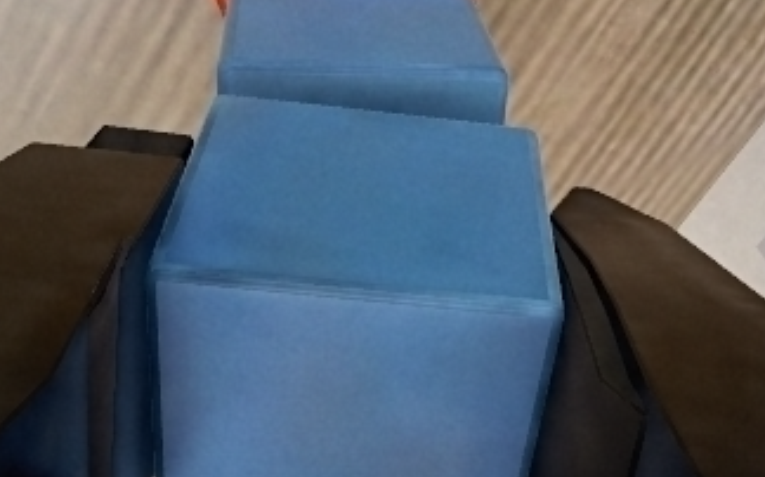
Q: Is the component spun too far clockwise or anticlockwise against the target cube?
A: clockwise

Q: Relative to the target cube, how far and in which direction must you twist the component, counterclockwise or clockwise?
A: Twist it 3° counterclockwise.

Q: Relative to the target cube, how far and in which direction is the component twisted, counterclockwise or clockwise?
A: It's twisted 3° clockwise.

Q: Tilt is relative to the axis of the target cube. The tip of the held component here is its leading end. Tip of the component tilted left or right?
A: Right

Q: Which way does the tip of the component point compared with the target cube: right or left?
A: Right

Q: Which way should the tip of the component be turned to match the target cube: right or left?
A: Left

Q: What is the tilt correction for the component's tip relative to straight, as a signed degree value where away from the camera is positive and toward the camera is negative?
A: +3°

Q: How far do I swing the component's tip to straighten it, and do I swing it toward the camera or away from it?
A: 3°, away from the camera

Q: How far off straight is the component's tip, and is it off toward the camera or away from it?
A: 3°, toward the camera

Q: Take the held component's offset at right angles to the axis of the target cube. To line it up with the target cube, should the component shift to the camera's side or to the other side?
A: the camera's side

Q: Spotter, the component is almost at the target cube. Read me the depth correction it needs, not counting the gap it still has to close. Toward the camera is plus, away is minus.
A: +1.8 mm
